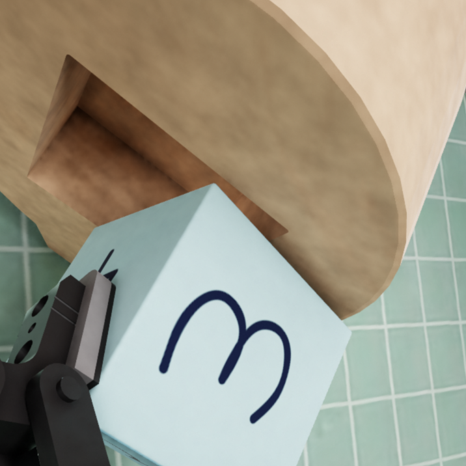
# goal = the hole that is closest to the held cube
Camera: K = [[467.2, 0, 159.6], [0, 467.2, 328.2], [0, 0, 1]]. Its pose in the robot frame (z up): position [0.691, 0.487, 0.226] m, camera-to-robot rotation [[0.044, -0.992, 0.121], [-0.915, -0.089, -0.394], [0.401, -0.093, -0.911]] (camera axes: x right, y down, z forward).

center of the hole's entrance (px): (138,200)
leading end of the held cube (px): (213,275)
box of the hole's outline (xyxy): [26, 52, 289, 282]
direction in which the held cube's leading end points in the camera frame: [0.47, -0.83, 0.29]
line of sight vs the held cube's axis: 64°
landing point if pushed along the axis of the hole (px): (217,267)

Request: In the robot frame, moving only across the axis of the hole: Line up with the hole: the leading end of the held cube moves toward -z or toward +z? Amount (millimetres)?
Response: +z, 4.5 mm

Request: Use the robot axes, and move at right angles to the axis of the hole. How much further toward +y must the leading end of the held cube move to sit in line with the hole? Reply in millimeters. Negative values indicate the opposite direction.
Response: 32.0

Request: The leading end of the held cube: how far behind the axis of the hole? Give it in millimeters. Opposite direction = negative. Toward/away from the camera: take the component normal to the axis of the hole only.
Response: 13.3

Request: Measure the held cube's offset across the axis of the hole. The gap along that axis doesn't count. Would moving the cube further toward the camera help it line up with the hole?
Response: Yes

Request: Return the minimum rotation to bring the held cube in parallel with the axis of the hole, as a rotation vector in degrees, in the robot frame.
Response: [0, 0, 1]

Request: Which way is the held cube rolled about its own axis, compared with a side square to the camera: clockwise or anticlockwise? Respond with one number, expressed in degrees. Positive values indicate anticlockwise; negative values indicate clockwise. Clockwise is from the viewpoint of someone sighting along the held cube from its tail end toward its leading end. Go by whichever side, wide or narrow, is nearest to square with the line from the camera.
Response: -32

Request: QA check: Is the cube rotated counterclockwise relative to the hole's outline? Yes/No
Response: No

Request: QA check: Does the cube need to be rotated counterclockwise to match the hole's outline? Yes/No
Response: Yes

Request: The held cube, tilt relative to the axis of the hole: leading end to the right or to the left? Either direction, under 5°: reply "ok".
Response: ok

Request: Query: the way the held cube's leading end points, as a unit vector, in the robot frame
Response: [0.88, -0.47, 0.00]

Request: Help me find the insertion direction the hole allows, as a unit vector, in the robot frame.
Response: [0.89, -0.45, 0.00]
